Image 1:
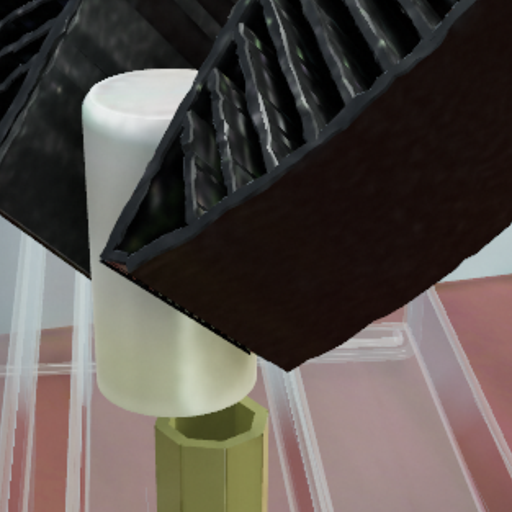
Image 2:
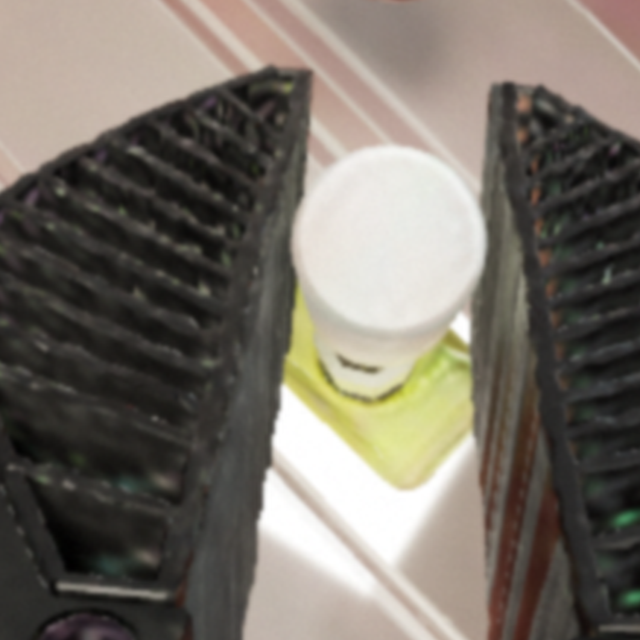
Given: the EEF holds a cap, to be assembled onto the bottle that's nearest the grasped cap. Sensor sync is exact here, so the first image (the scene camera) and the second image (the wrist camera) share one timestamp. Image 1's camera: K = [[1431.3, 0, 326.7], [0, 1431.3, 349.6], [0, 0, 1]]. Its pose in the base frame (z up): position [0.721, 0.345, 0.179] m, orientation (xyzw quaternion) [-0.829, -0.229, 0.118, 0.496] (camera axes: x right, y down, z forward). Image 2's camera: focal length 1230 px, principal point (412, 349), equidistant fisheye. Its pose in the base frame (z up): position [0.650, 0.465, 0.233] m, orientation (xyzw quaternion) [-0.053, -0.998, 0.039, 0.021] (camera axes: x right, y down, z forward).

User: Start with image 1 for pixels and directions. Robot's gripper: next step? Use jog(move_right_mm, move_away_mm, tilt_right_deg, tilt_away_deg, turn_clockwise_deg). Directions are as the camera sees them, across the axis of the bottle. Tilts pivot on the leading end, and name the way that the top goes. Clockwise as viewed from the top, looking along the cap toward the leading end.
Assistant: jog(3.6, 2.0, 1, 0, 0)
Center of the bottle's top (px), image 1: (212, 418)
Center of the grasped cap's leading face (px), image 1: (177, 375)
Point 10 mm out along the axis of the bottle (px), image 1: (211, 334)
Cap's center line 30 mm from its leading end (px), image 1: (168, 92)
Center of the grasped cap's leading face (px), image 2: (381, 289)
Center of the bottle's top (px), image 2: (368, 331)
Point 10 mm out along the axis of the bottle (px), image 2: (368, 322)
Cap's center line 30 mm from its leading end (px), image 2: (389, 238)
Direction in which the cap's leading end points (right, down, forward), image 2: [-0.05, 0.09, 1.00]
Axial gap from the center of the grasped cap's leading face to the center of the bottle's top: 6.3 mm
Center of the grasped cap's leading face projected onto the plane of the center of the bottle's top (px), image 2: (381, 296)
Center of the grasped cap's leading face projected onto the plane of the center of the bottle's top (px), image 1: (178, 428)
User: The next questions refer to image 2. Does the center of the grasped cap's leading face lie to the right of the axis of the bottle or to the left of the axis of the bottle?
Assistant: Right
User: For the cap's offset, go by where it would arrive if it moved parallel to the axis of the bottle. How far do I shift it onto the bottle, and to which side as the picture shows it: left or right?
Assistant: 1.4 mm to the left
